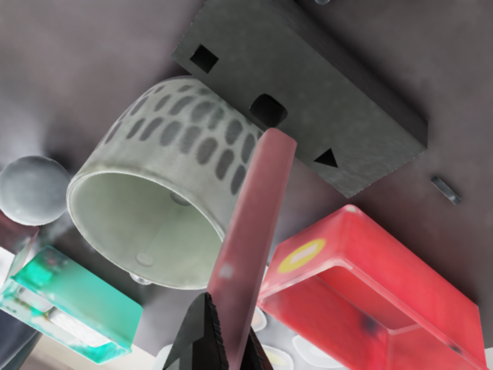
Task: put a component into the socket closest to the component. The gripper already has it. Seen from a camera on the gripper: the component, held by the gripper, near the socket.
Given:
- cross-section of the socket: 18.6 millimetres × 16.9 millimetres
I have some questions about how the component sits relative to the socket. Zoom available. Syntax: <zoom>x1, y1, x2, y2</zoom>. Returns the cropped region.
<zoom>200, 20, 390, 210</zoom>
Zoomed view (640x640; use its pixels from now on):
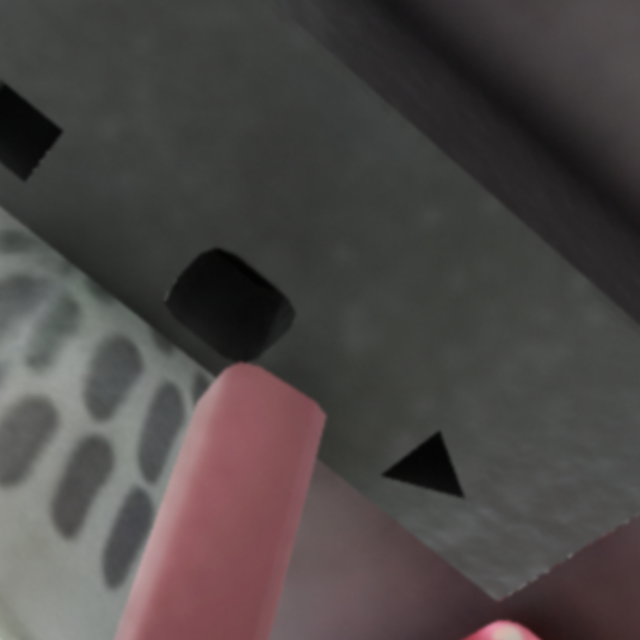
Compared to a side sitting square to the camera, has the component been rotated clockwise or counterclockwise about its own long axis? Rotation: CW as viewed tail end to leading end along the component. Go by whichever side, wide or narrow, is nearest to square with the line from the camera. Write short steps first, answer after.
Across its leading end, its midline runs from [211, 385] to [307, 445]
Square to the camera, that would run from [203, 399] to [315, 432]
So it's rolled about 20° clockwise
Answer: Clockwise
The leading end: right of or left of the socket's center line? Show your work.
Leading end at [259, 415], socket at [229, 307]
Gap along the axis ≈ 29.7 mm
Pushed straight in, it lands at [306, 301]
Its miss has a component of 68.4 px right
Scale that way ≈ 6.34 px/mm
Offset = 68.4 / 6.34 = 10.8 mm
Answer: Right
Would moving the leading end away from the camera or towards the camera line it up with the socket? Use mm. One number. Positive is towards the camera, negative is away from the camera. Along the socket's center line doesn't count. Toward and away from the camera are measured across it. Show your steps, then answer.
Leading end at [259, 415], socket at [229, 307]
Gap along the axis ≈ 29.7 mm
Pushed straight in, it lands at [306, 301]
Its miss has a component of 37.0 px towards the camera
Scale that way ≈ 5.21 px/mm
Offset = 37.0 / 5.21 = 7.1 mm
Answer: -7.1
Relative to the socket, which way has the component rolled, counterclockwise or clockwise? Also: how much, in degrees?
Counterclockwise, 5 degrees
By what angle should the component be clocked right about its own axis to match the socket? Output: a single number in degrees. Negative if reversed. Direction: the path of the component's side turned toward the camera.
+5
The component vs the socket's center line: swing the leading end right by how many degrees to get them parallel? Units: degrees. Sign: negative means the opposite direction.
+4
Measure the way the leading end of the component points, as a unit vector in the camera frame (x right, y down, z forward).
[0.24, -0.70, 0.67]
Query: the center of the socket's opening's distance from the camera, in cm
23.6 cm
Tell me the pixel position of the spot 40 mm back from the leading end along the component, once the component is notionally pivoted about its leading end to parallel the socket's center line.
[179, 610]
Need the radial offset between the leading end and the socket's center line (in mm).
12.9 mm
